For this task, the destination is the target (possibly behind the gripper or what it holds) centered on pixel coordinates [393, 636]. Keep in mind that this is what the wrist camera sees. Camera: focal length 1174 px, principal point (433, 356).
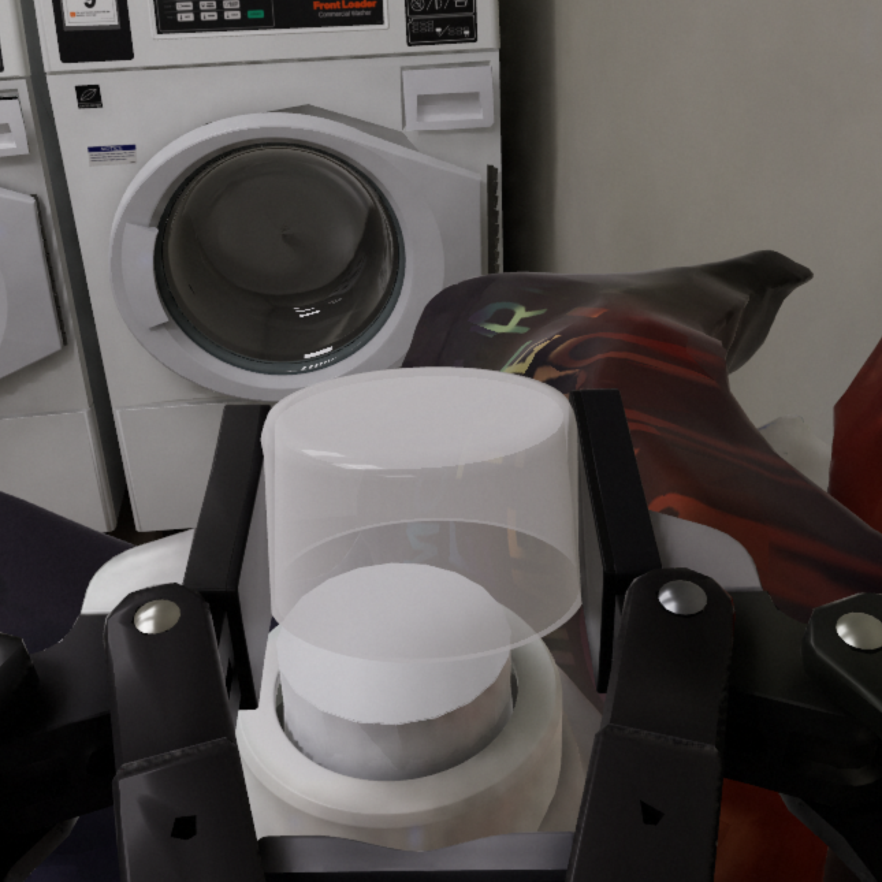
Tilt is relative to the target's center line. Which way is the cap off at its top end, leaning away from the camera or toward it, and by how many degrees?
Away from the camera, 14°
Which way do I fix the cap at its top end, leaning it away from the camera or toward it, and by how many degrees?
Toward the camera, 14°
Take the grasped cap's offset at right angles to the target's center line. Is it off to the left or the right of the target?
right
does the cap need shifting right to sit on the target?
no
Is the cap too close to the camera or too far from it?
Too close
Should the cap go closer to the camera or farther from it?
Farther
